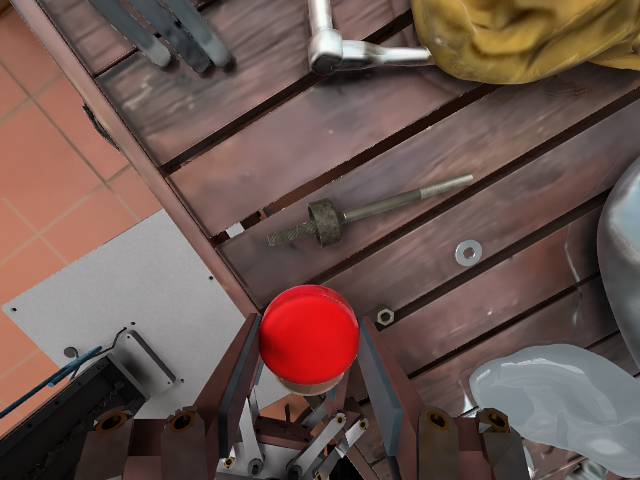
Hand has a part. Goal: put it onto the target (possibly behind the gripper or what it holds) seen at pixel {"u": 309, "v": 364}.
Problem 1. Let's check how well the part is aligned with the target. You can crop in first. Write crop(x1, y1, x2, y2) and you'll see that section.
crop(170, 190, 430, 450)
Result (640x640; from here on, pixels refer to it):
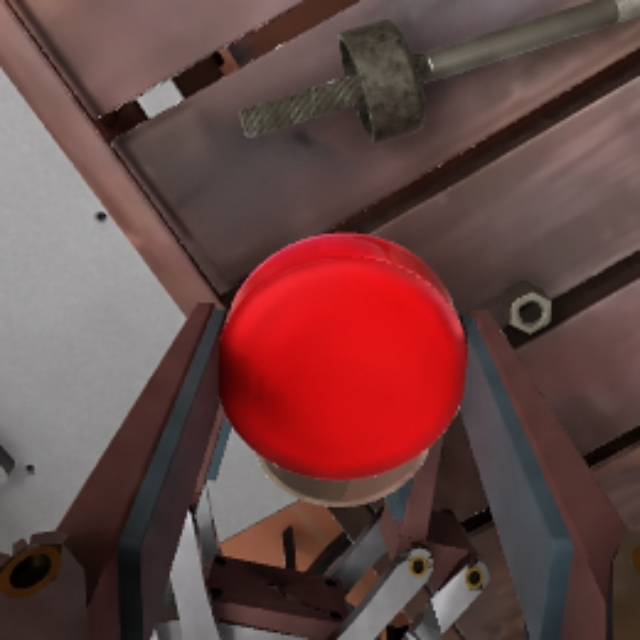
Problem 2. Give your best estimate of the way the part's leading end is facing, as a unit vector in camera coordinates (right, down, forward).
[-0.06, -0.21, 0.98]
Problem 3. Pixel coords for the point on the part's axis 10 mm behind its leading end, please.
(343, 366)
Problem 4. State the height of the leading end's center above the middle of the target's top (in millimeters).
12 mm
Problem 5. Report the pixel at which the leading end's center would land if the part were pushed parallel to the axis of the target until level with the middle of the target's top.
(341, 314)
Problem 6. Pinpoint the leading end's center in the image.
(342, 340)
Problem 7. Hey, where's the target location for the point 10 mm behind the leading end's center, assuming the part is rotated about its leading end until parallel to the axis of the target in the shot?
(343, 366)
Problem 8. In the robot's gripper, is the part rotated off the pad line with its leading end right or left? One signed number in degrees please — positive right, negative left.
0
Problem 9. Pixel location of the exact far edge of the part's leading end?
(346, 440)
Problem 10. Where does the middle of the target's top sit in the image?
(344, 429)
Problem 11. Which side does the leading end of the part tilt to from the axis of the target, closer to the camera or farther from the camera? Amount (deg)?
Closer, 1 degree
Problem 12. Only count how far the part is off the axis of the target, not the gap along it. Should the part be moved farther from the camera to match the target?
Yes
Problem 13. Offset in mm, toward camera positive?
35 mm
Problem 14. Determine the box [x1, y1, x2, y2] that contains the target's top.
[250, 346, 435, 508]
